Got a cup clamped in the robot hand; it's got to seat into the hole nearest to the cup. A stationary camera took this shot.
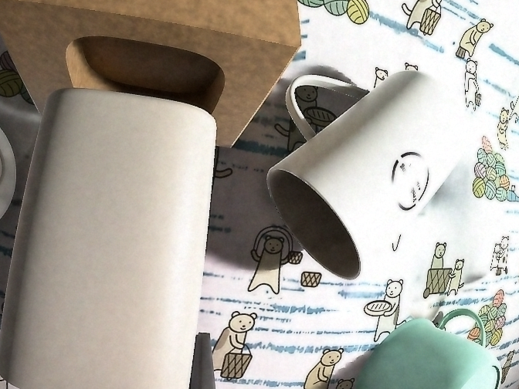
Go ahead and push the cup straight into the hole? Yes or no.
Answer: No. Tilt the cup's rear end 3° to the left and 7° nearer to the camera, pivoting on its leading end. Move the cup 1.6 mm to the right and 3.5 mm further from the camera. Then slide it straight in.
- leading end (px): (132, 120)
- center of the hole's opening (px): (143, 87)
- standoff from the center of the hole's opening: 17.9 mm
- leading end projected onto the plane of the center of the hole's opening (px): (140, 83)
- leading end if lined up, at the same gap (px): (135, 124)
